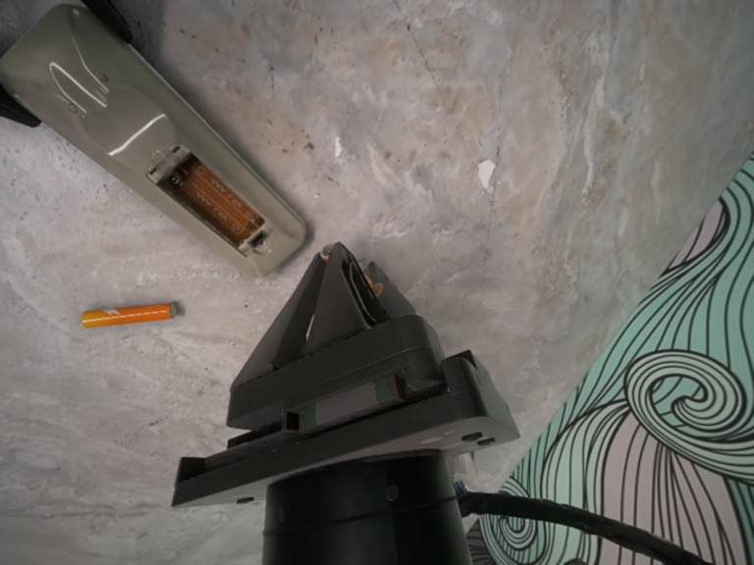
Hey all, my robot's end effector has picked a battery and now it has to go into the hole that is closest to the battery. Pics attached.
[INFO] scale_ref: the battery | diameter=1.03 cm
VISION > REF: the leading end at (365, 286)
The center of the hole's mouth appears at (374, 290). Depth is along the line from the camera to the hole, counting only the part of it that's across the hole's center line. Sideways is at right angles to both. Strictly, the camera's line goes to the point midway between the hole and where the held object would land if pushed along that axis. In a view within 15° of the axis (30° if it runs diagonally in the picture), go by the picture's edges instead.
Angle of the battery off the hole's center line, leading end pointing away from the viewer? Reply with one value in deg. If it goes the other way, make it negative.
+18

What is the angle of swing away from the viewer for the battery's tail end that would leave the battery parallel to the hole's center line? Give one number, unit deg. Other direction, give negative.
+18
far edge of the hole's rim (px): (371, 287)
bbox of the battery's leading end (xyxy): [358, 279, 372, 294]
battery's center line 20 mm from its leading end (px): (350, 271)
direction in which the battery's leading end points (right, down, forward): [0.43, 0.46, 0.78]
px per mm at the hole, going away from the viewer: 0.8
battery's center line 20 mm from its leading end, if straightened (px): (345, 267)
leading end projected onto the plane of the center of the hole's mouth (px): (372, 293)
